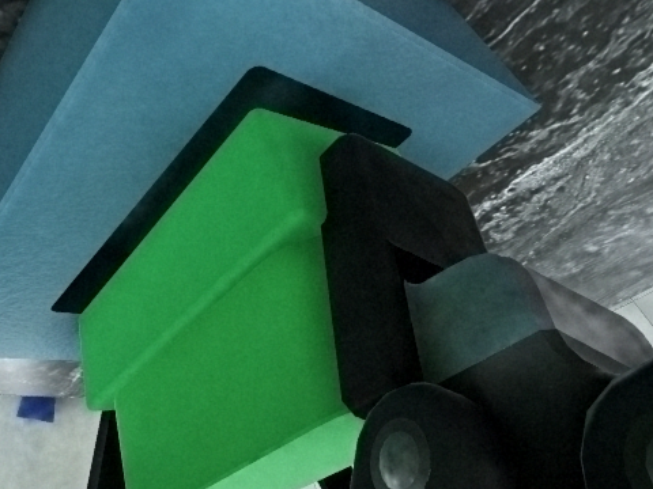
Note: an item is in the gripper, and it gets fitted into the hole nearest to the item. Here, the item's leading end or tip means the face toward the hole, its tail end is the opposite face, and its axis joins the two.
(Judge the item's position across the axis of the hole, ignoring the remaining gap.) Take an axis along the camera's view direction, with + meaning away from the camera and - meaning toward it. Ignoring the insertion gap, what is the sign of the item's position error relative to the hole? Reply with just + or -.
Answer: +

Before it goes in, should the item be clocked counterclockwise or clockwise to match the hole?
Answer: clockwise

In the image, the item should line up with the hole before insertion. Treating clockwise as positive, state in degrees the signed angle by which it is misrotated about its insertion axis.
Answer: -3°

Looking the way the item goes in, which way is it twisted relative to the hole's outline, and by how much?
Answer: Counterclockwise, 3°
